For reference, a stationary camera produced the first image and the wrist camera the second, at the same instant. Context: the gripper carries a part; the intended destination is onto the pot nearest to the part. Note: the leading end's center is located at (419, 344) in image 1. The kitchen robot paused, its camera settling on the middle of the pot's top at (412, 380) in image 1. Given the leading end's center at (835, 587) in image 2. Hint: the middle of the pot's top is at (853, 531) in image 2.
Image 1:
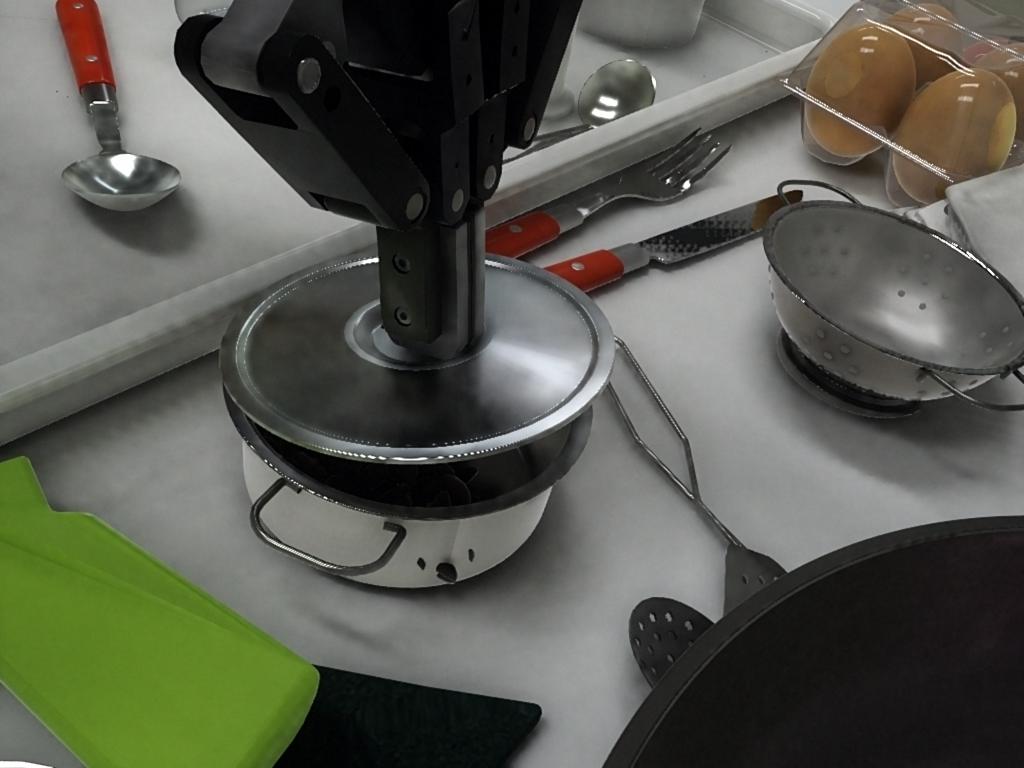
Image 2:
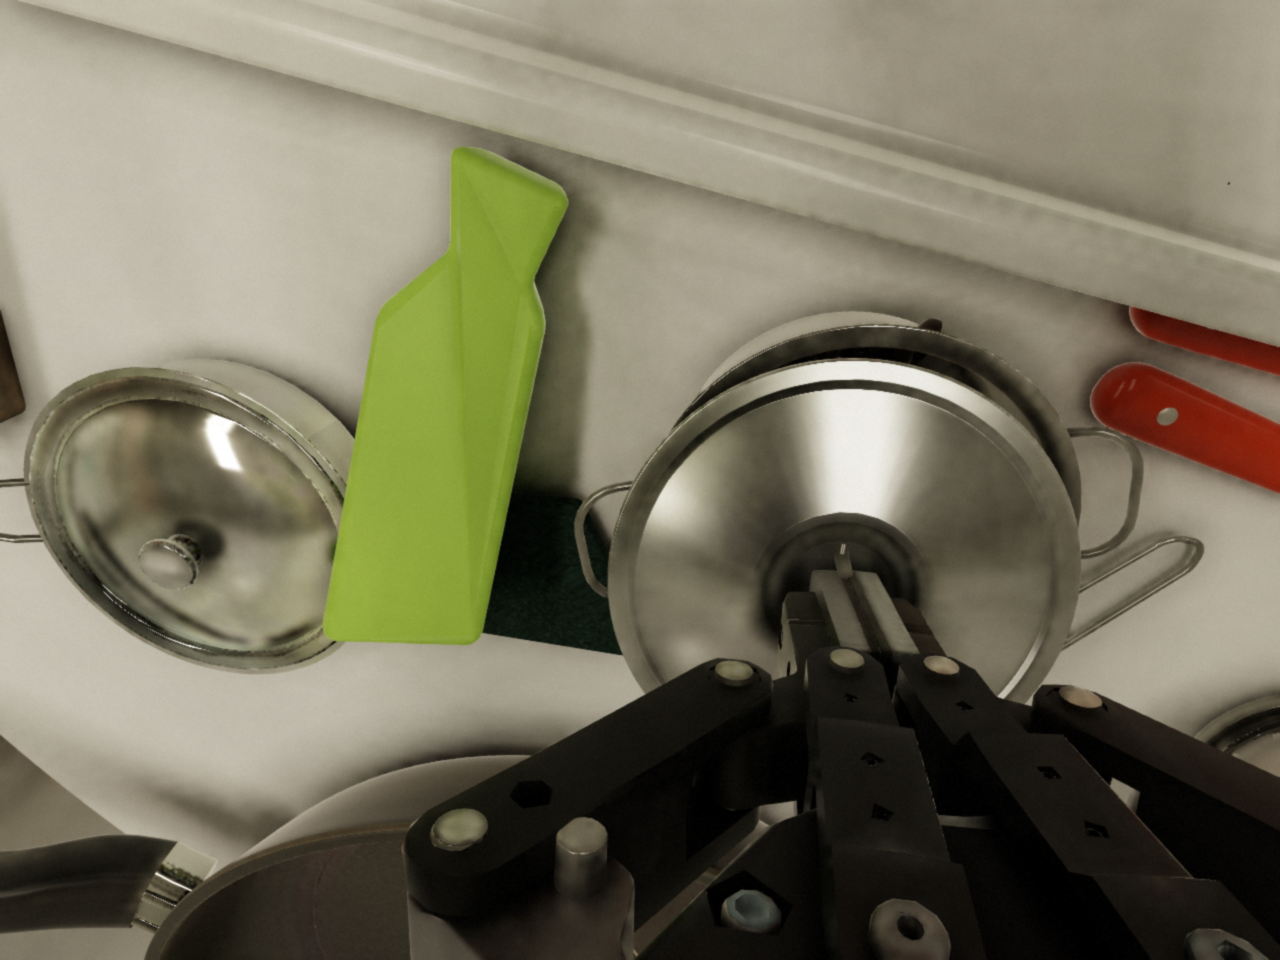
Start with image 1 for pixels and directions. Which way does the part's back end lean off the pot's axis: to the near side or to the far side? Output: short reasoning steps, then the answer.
If it were straight, the part would be seen about 51° from end-on
It's seen about 58° from end-on
Its back end leans 58 - 51 = 7° to the far side, so its leading end points to the near side
So: Far side
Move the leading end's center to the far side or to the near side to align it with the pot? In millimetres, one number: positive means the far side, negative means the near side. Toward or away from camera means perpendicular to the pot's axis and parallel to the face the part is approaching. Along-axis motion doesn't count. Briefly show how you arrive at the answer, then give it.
Image 1: leading end at (419, 344), pot at (412, 380)
Image 2: leading end at (835, 587), pot at (853, 531)
Let g be the gap along the axis, d the offset away from image 1's camera, and s the offset to the right in image 1
s ≈ 0.5 mm
In image 1 it looks 9.4 mm out along the axis: 0.76 g + 0.65 d = 9.4
In image 2 it looks -6.8 mm across the axis (right is positive): 0.99 d + 0.12 s = -6.8
Solving: g = 18.3 mm, d = -6.9 mm
So: 6.9
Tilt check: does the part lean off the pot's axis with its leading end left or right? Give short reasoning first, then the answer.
Leading end at (419, 344)
10 mm back along its center line: (418, 311)
If it were straight, that would be at (424, 314)
The difference has a component of 6.3 px left
At about 4.0 px/mm, that's 6.3 / 4.0 = 1.6 mm
Its back end leans asin(1.6 / 10) = 9° that way, so its leading end points right
So: Right
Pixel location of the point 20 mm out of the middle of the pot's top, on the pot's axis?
(421, 323)
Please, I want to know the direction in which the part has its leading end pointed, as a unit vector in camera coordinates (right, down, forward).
[-0.02, 0.82, 0.57]
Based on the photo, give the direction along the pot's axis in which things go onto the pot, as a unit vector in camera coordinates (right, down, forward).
[-0.17, 0.75, 0.64]
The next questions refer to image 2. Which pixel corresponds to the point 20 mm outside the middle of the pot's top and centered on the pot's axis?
(867, 580)
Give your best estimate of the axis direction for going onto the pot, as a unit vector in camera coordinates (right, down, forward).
[0.11, -0.46, 0.88]
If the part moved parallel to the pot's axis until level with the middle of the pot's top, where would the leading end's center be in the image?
(826, 542)
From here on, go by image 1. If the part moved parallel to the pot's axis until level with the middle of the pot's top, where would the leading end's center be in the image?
(411, 397)
